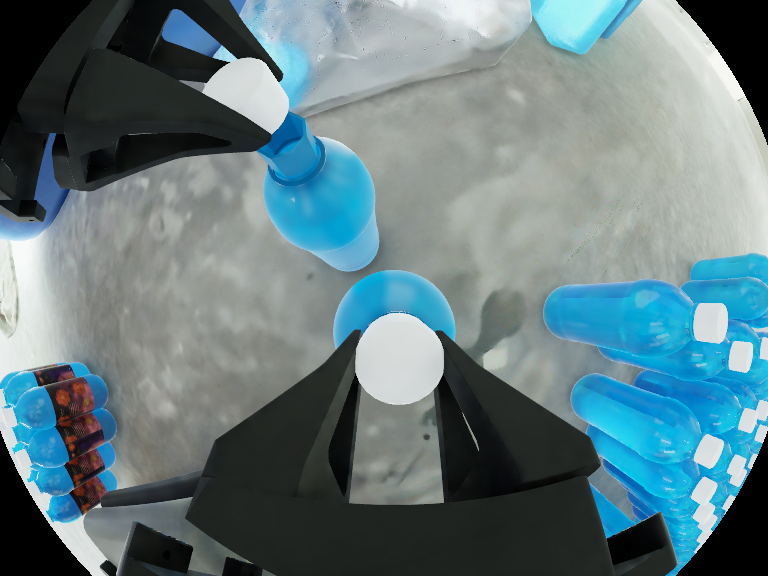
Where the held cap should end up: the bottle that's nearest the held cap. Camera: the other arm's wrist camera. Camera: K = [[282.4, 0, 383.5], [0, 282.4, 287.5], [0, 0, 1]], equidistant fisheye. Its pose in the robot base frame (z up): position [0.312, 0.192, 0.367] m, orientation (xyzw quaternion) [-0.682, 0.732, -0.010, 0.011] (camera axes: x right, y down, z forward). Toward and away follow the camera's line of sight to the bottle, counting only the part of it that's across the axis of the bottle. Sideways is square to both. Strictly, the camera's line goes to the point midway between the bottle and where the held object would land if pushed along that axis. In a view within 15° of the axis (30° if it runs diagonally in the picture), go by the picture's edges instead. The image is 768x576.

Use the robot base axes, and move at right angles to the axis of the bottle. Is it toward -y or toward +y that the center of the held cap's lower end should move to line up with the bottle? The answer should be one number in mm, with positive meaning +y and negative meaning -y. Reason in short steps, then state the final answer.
Move to the right ≈ 3.7 mm, along [0.50, -0.87, 0.00]
Move further from the camera ≈ -13.1 mm, along [0.87, 0.50, 0.00]
y: 3.7 × -0.87 + -13.1 × 0.5 = -9.8 mm
=> -9.8
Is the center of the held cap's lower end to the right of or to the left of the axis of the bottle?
left
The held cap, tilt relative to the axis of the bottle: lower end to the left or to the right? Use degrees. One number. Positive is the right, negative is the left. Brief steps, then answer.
Lower end at (256, 113)
20 mm back along its center line: (235, 90)
If it were straight, that would be at (238, 87)
The difference has a component of 4.8 px to the left
At about 2.63 px/mm, that's 4.8 / 2.63 = 1.8 mm
Its top leans asin(1.8 / 20) = 5° that way, so its lower end points to the right
=> 5
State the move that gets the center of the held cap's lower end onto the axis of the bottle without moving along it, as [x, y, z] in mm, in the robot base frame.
[-9.5, -9.7, 0.0]
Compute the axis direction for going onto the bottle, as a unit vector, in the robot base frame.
[0.00, 0.00, -1.00]
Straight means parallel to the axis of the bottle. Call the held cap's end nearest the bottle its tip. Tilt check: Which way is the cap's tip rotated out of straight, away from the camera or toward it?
The tip is rotated 2° away from the camera.
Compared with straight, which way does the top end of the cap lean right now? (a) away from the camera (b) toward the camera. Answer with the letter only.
b
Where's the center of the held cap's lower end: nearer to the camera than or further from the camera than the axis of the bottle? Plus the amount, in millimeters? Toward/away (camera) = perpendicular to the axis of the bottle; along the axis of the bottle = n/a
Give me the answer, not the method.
further, 13.1 mm
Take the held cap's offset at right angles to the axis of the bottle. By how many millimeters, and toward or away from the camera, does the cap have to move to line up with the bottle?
13.1 mm toward the camera.
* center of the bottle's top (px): (280, 133)
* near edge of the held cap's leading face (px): (270, 135)
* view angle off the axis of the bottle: 39°
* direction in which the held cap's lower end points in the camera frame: [0.06, -0.05, 1.00]
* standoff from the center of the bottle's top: 6.5 mm
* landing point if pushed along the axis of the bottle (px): (262, 121)
